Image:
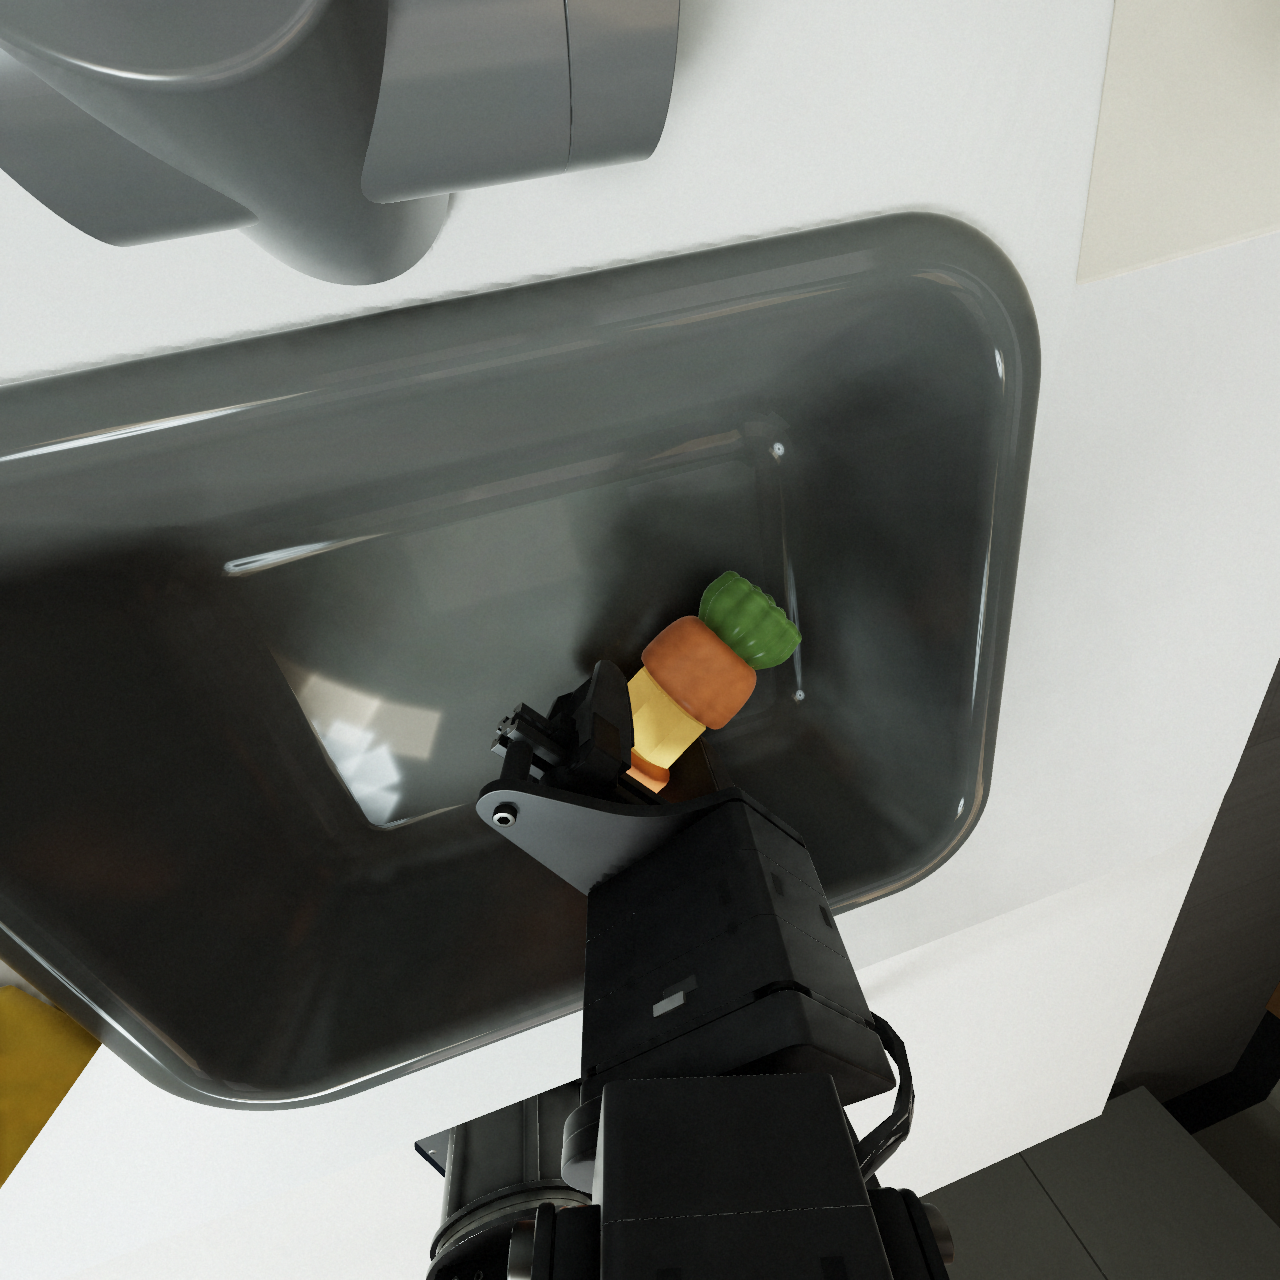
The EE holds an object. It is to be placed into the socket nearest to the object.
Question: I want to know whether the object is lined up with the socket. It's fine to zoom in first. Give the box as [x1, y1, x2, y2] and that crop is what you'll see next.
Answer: [620, 630, 740, 750]
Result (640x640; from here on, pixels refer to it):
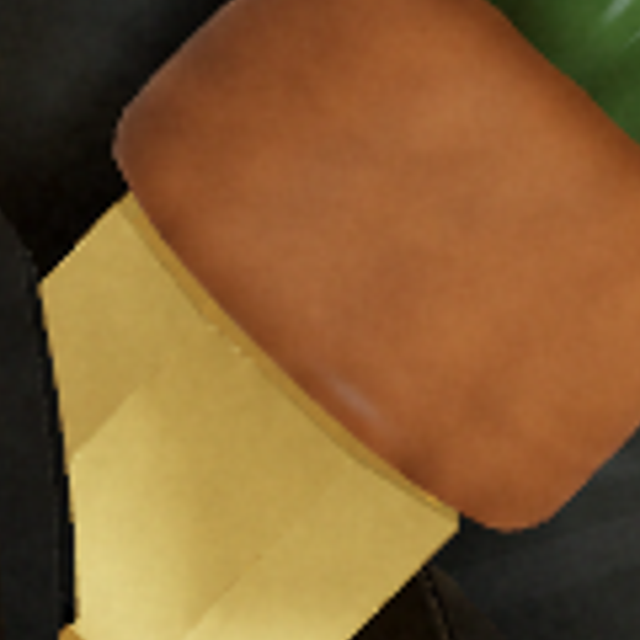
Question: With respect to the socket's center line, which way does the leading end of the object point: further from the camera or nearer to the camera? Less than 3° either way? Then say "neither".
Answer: neither
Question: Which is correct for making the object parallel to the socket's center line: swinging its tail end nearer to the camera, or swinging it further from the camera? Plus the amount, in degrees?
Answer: 0°
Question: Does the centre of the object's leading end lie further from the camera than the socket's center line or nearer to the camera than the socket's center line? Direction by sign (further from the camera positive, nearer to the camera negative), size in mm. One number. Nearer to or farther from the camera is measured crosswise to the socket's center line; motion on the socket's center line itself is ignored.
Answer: 2
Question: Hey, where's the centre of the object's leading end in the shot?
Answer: x=291, y=348
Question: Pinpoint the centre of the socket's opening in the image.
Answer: x=308, y=336
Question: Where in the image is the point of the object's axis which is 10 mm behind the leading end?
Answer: x=185, y=461
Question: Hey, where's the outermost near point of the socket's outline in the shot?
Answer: x=279, y=367
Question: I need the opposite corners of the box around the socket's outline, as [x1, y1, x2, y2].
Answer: [128, 168, 485, 510]
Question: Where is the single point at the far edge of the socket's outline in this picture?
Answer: x=333, y=310
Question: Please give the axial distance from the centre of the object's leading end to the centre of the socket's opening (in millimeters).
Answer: 2
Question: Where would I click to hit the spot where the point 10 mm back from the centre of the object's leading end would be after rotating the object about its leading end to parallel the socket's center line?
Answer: x=184, y=460
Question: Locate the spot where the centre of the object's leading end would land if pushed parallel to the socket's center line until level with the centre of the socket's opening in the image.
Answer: x=309, y=329
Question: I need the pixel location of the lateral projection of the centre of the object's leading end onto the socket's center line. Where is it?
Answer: x=290, y=355
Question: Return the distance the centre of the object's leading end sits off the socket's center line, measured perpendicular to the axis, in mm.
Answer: 2
